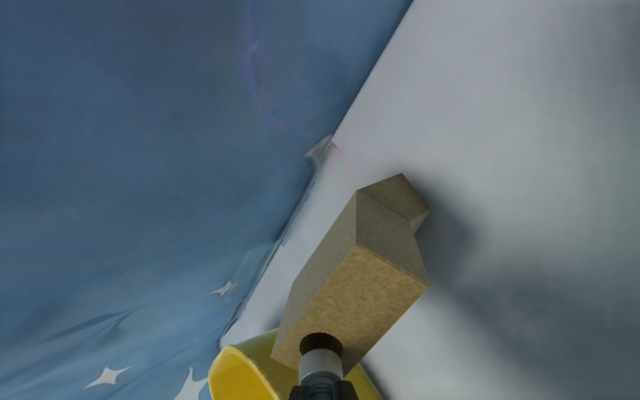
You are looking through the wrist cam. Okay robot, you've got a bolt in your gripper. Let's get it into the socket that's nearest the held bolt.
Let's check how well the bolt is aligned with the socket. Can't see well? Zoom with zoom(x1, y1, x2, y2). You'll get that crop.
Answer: zoom(270, 280, 390, 400)
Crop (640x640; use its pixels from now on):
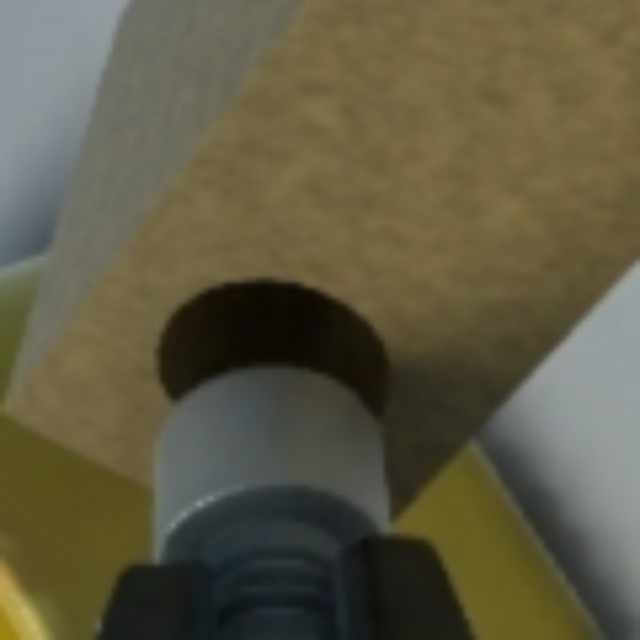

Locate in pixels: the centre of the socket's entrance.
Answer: [273, 370]

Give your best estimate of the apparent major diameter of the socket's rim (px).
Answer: 239 px

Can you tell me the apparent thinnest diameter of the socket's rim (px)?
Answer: 176 px

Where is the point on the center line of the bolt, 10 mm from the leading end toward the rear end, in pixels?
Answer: [274, 606]

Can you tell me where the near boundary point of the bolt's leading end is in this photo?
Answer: [278, 358]

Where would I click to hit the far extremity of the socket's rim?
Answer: [262, 455]

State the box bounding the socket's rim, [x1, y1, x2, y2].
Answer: [156, 278, 392, 457]

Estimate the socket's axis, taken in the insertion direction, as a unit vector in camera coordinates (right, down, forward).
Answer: [0.11, -0.38, 0.92]

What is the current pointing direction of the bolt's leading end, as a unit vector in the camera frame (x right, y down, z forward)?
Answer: [-0.04, -0.39, 0.92]

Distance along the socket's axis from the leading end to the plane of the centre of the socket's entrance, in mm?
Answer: 2 mm

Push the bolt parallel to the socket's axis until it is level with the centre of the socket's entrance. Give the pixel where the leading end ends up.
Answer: [272, 408]

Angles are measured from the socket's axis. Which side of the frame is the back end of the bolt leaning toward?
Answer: Right

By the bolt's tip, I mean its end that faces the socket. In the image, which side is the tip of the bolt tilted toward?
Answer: Left

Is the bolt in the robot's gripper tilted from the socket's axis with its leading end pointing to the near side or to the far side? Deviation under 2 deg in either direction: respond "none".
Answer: none
